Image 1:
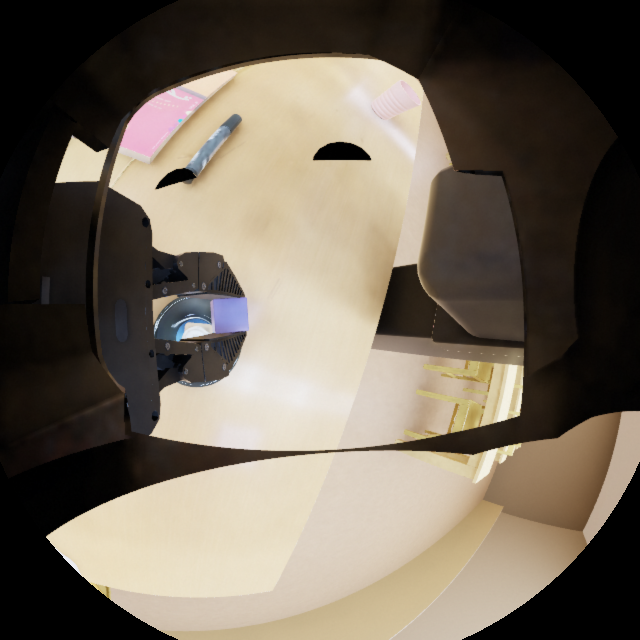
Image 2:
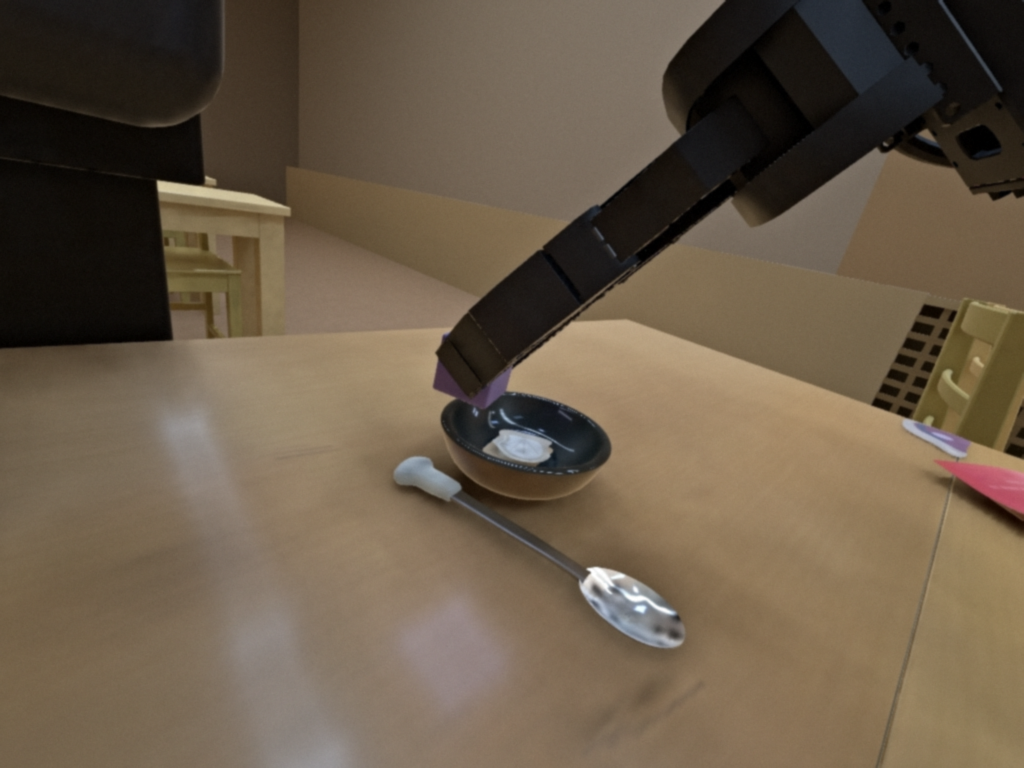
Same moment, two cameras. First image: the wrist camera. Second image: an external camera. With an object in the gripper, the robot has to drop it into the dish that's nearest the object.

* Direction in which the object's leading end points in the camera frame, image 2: [-0.24, 0.89, 0.39]
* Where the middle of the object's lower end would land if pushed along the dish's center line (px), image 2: [464, 425]
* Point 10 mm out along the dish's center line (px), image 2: [530, 408]
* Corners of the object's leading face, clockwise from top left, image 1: [210, 301], [240, 299], [242, 329], [212, 332]
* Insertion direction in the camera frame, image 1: [-0.58, -0.01, 0.82]
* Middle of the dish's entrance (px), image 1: [198, 341]
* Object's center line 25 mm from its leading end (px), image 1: [230, 315]

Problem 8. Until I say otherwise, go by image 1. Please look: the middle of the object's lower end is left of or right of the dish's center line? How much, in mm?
Right, 25 mm
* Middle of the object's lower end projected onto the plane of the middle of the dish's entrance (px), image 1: [221, 315]

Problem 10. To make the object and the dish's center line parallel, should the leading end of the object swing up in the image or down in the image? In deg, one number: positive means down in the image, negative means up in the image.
0

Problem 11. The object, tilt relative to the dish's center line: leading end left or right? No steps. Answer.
Right

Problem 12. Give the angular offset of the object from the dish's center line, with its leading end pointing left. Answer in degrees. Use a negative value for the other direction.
-4

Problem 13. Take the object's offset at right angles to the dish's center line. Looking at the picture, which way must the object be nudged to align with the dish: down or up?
Down

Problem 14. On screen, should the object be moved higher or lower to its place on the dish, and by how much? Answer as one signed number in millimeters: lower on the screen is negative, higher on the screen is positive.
-25 mm
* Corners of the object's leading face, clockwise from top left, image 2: [431, 388], [458, 372], [506, 391], [484, 410]
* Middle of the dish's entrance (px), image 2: [526, 424]
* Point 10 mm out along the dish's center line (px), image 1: [199, 342]
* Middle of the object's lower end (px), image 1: [226, 315]
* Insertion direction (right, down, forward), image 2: [-0.18, 0.92, 0.36]
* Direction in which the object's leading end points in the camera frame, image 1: [-0.51, -0.01, 0.86]
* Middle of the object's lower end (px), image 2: [470, 390]

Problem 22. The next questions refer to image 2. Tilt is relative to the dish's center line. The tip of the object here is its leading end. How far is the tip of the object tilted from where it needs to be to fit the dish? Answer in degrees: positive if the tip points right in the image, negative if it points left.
-4°

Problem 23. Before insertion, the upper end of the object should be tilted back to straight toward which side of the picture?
Left
